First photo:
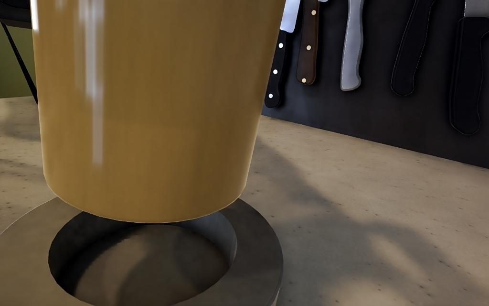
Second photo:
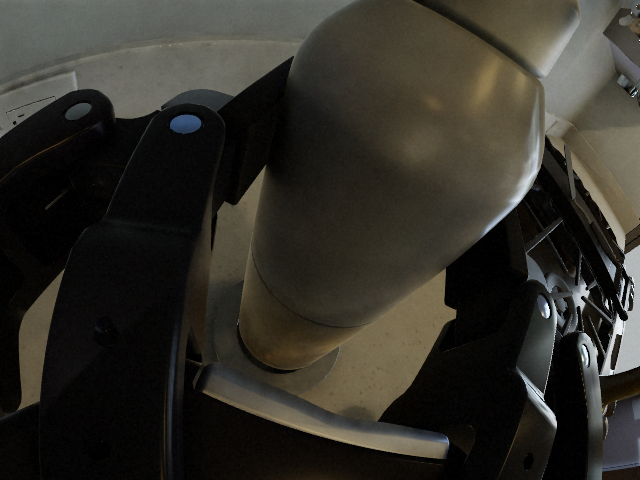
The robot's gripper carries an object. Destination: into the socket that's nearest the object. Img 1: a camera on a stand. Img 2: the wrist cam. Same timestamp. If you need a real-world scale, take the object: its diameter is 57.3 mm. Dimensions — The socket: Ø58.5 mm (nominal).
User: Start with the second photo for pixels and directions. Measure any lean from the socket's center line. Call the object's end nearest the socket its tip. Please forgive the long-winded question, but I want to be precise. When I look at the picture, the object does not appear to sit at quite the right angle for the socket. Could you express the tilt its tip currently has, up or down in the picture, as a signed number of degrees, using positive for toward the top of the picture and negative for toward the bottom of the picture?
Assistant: -3°
